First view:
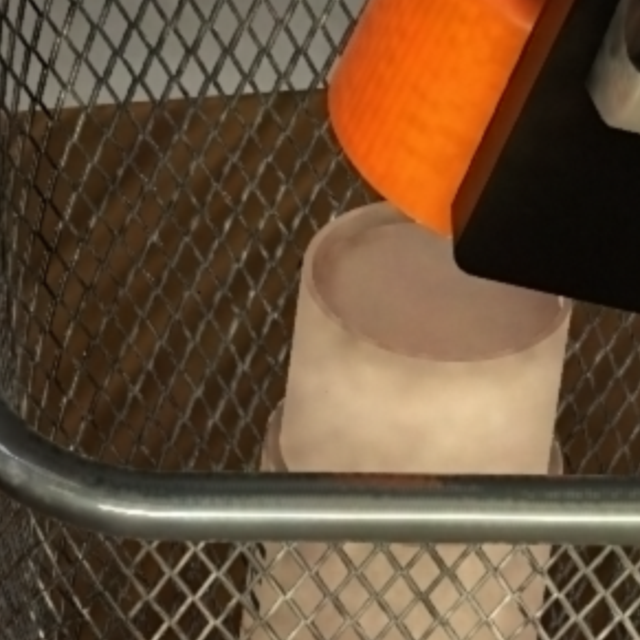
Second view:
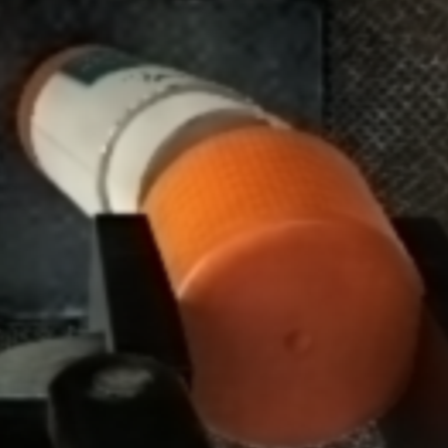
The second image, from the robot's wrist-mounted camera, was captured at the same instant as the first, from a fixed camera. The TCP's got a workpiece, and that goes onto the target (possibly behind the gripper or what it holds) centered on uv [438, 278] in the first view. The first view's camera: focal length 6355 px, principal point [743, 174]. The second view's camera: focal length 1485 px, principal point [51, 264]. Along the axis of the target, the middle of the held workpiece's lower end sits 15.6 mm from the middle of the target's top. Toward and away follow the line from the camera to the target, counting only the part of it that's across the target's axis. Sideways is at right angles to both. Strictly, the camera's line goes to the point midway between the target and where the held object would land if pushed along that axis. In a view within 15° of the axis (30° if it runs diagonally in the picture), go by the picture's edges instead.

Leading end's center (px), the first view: [477, 144]
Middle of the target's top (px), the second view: [231, 202]
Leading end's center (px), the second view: [255, 238]
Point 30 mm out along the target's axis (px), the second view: [310, 247]
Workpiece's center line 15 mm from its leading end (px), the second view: [279, 298]
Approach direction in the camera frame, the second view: [-0.16, -0.20, 0.97]
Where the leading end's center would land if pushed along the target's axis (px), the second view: [219, 216]
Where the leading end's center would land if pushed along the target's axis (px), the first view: [458, 289]

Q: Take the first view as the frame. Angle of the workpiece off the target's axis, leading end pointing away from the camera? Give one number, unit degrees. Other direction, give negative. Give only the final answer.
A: +4

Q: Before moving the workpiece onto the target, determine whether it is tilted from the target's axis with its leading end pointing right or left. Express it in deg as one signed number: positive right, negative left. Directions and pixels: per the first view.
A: -15

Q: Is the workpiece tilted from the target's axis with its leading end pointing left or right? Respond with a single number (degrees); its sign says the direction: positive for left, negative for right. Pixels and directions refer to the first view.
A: +15

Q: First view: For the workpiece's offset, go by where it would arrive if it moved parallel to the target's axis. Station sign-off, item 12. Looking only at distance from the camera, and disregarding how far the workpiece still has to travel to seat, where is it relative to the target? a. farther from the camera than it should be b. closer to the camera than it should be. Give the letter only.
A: b

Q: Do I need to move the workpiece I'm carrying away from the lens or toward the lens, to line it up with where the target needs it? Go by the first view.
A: I need to move it away from the lens.
